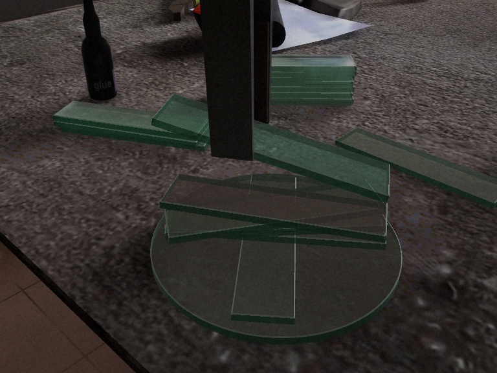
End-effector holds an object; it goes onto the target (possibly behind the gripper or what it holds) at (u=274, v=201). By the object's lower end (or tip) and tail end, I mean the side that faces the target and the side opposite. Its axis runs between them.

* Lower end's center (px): [272, 148]
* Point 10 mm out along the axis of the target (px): [275, 186]
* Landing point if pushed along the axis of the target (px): [271, 200]
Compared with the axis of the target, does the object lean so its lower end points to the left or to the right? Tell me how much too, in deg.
Left, 13.0°
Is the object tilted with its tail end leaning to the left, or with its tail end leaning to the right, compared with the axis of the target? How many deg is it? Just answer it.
Right, 13.0°
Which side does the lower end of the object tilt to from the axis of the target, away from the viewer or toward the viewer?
Away
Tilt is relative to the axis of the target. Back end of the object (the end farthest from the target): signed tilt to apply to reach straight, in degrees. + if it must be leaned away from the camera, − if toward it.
3.4°
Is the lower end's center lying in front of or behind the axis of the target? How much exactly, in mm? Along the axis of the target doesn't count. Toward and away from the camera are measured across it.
Behind, 2 mm
